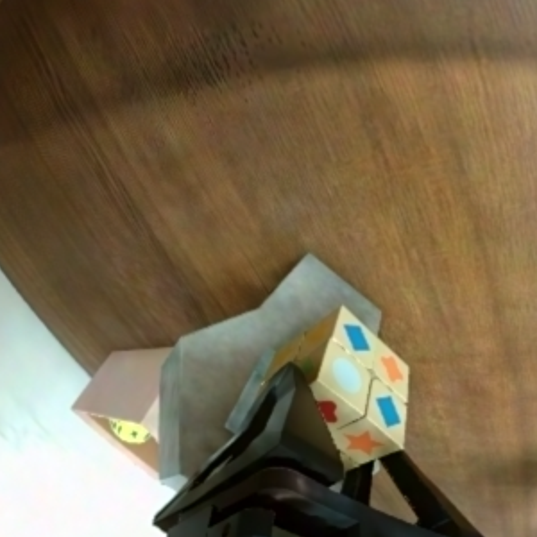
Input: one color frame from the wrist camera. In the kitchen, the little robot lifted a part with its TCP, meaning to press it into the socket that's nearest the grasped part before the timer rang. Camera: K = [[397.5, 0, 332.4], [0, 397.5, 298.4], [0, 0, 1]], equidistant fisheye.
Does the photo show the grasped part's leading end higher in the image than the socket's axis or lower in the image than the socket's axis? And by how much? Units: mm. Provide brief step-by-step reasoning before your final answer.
Leading end at [297, 414], socket at [288, 411]
Gap along the axis ≈ 8.4 mm
Pushed straight in, it lands at [289, 418]
Its miss has a component of 6.5 px down in the image
Scale that way ≈ 1.93 px/mm
Offset = 6.5 / 1.93 = 3.4 mm
So: 3.4 mm lower
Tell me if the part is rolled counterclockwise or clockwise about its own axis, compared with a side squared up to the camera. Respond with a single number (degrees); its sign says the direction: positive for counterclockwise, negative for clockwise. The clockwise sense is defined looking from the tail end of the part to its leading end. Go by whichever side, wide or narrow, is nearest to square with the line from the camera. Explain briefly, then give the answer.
Across its leading end, its midline runs from [259, 385] to [332, 440]
Square to the camera, that would run from [274, 371] to [321, 457]
So it's rolled about 33° counterclockwise
So: 33
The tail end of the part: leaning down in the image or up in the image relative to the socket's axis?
up
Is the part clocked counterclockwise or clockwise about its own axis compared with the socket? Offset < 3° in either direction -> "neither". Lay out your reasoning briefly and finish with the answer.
Across its leading end, its midline runs from [259, 385] to [332, 440]
Matched to the socket, that would run from [259, 385] to [332, 439]
So it's rolled about 1° clockwise
So: neither
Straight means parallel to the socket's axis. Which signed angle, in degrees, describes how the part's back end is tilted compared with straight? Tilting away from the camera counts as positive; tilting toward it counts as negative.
+13°
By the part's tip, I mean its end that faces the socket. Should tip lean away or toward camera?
away
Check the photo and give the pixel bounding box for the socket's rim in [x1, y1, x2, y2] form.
[223, 345, 341, 479]
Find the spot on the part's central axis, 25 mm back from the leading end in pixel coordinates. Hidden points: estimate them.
[332, 395]
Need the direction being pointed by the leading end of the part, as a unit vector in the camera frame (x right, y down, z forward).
[-0.69, 0.52, 0.51]
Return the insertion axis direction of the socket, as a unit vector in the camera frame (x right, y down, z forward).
[-0.57, 0.46, 0.68]
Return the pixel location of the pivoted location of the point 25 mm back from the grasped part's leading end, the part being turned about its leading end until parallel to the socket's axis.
[325, 401]
